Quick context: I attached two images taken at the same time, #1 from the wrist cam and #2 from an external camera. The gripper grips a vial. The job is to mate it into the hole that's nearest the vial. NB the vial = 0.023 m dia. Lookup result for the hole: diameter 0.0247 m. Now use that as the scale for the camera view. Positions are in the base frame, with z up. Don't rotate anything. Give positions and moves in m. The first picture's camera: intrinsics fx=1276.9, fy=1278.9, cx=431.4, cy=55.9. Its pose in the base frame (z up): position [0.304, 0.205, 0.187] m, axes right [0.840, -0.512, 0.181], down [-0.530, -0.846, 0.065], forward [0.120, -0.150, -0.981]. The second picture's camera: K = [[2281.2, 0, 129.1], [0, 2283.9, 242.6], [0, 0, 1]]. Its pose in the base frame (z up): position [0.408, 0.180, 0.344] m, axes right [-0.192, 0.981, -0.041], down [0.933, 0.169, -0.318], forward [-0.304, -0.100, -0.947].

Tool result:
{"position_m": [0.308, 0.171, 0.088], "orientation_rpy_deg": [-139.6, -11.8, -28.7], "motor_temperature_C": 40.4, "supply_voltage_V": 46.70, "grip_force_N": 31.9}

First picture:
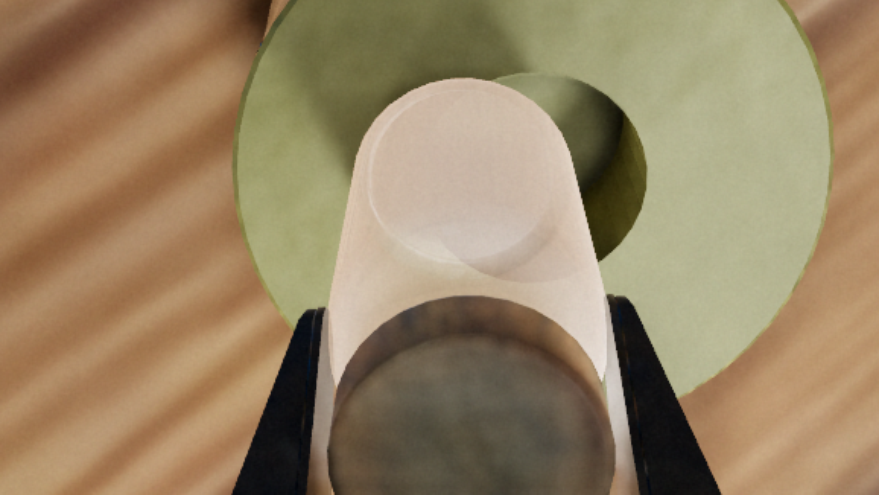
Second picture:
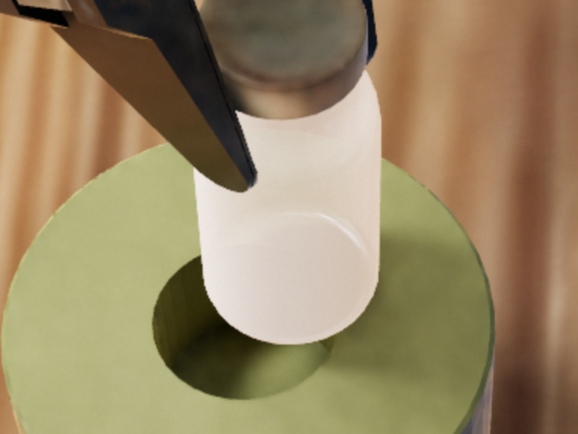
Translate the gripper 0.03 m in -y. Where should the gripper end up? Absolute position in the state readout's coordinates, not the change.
[0.308, 0.141, 0.088]
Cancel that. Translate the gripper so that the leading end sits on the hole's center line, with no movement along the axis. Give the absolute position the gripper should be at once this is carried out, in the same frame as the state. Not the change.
[0.314, 0.166, 0.089]
